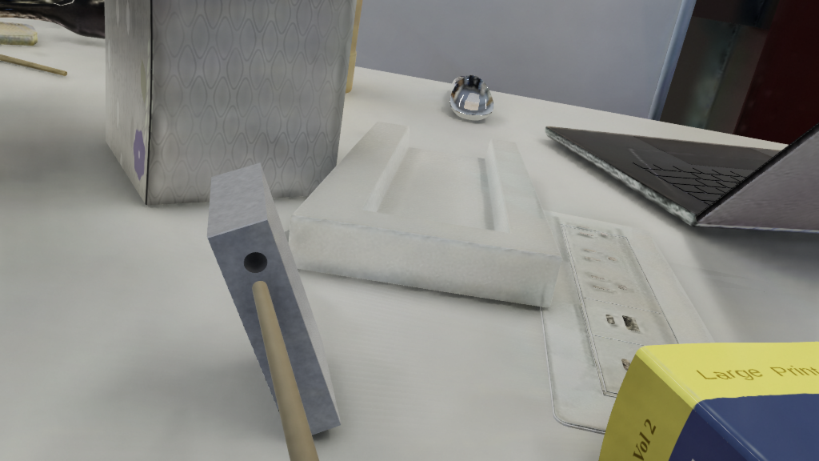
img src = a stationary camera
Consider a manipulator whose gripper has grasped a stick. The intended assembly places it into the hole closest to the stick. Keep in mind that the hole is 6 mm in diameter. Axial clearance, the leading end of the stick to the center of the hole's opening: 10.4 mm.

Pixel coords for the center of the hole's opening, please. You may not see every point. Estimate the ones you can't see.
(255, 262)

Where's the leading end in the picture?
(259, 286)

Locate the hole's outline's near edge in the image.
(254, 252)

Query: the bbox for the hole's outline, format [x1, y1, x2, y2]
[243, 252, 267, 272]

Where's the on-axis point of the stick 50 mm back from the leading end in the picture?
(297, 432)

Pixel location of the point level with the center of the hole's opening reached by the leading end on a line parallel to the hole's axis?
(257, 267)

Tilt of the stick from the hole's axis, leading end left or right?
Left

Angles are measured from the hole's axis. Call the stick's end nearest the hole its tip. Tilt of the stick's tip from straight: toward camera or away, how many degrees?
Toward, 5°

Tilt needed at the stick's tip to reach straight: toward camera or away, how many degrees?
Away, 5°

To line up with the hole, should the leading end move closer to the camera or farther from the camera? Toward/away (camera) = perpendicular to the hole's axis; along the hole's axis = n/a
Closer

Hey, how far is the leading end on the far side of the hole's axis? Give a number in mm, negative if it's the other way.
+2

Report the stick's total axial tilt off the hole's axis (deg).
7°
